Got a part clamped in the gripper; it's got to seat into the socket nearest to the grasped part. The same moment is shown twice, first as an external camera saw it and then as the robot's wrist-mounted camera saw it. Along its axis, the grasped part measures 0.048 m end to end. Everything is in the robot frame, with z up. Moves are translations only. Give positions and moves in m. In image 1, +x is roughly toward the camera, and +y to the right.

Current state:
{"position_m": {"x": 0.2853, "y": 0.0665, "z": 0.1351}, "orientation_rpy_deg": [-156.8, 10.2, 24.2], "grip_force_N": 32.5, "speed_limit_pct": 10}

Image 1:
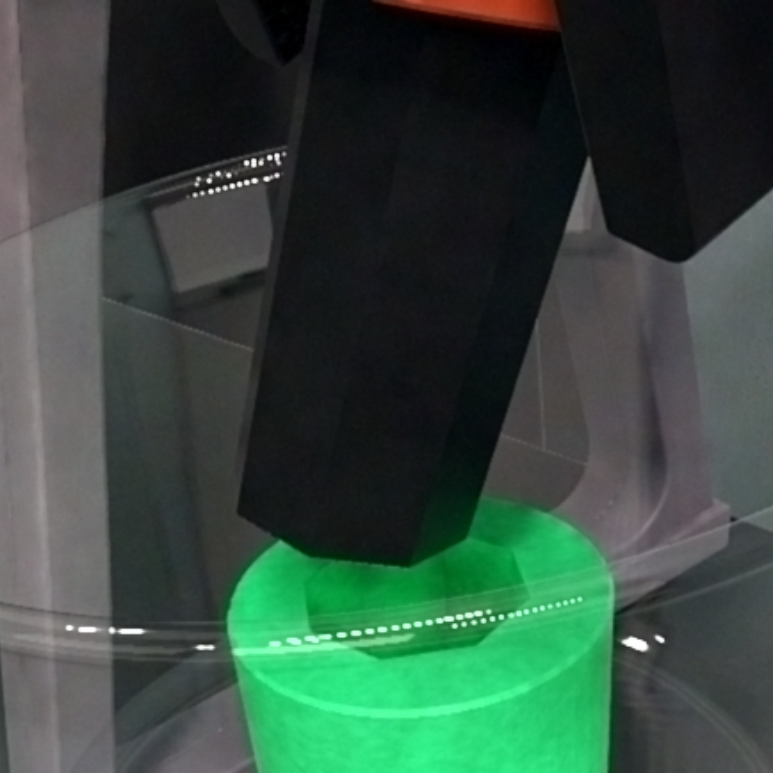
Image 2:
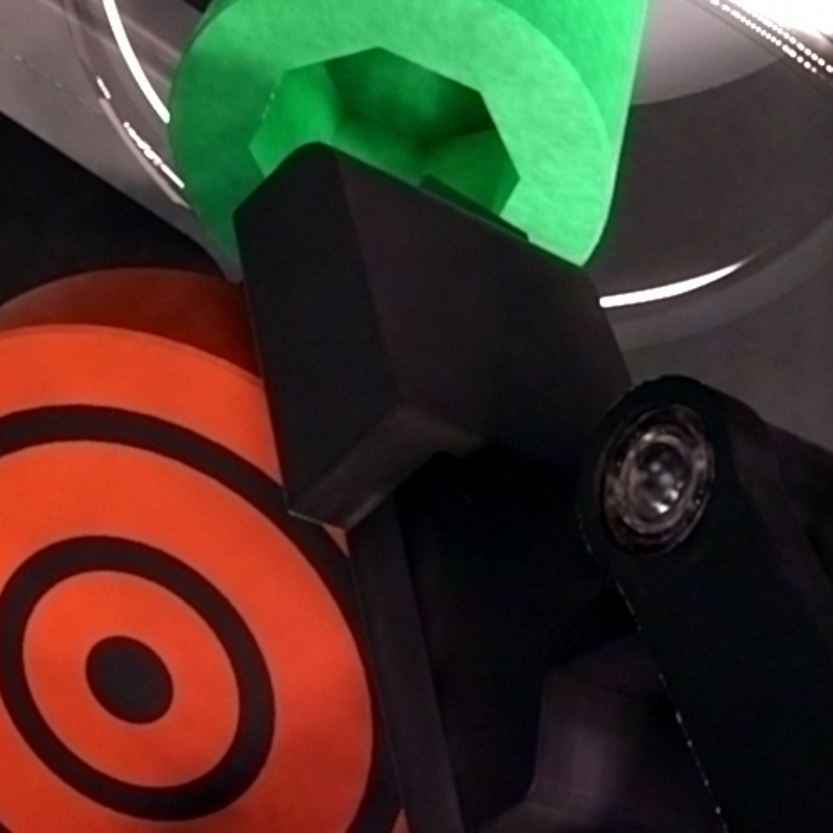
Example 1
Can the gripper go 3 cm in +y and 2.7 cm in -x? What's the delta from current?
{"x": -0.0270, "y": 0.0300, "z": 0.0000}
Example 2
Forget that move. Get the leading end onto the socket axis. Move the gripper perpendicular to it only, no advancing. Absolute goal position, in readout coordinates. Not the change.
{"x": 0.2816, "y": 0.0720, "z": 0.1351}
